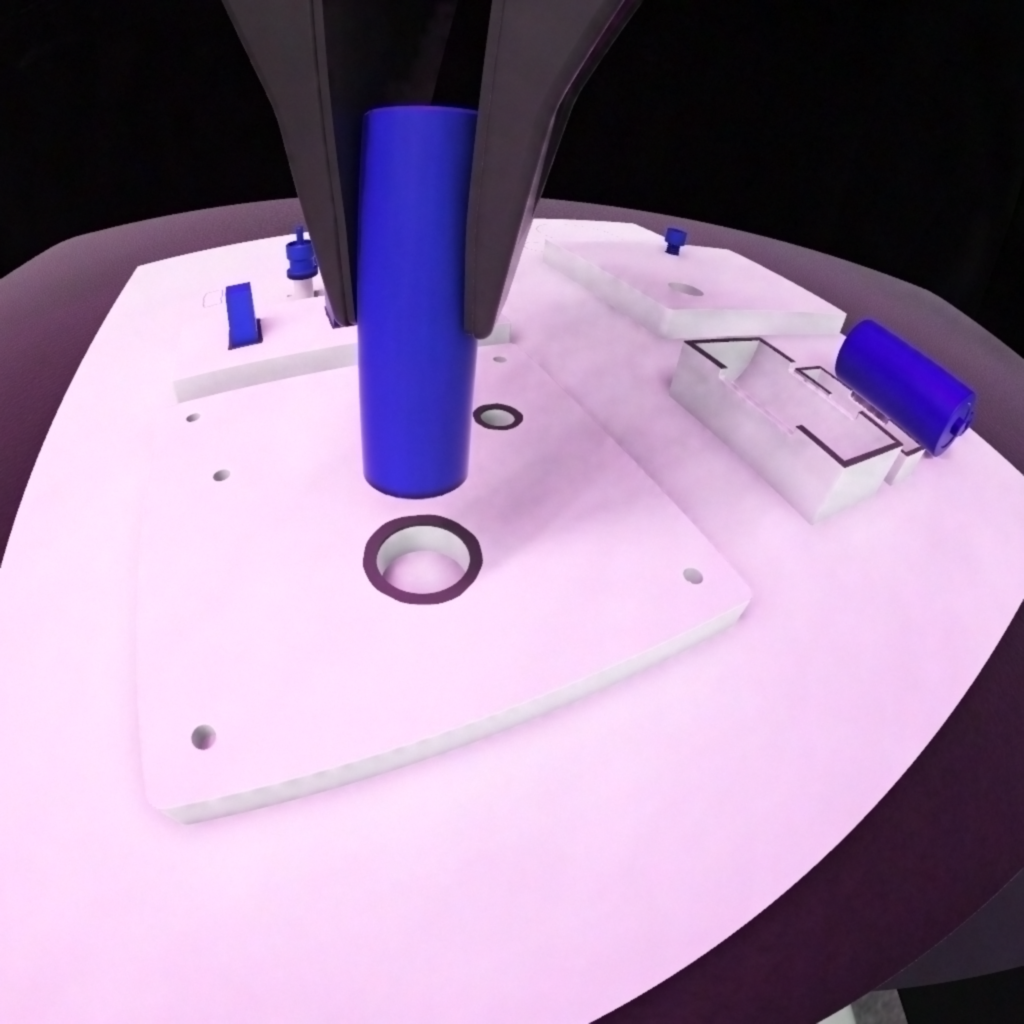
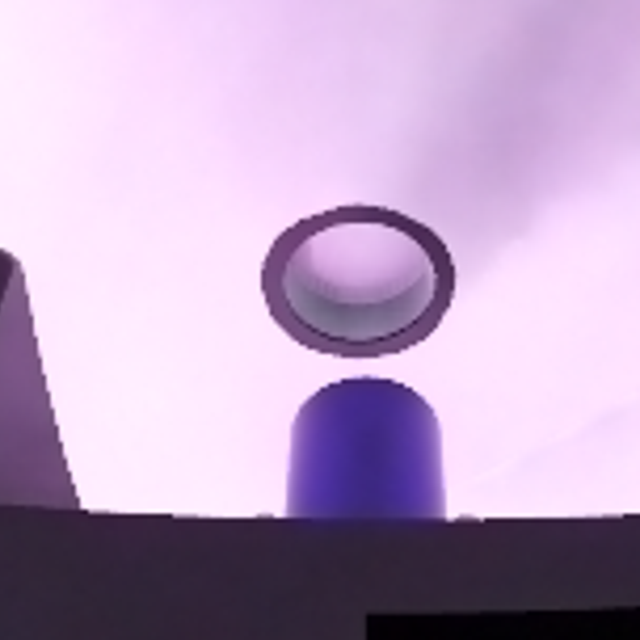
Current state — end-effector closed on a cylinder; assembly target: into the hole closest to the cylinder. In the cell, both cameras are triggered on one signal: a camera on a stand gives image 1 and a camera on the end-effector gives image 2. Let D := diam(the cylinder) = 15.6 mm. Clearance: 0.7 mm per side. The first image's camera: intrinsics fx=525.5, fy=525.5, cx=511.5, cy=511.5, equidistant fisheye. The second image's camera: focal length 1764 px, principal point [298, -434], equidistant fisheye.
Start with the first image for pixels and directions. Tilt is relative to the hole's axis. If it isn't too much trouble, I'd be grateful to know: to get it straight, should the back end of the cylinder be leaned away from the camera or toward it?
Toward
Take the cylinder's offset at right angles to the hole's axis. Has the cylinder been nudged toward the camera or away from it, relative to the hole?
Toward it
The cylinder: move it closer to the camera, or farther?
Farther
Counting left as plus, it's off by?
0.7 mm
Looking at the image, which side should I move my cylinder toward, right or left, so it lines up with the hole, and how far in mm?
Right, 0.7 mm
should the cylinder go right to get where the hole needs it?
yes
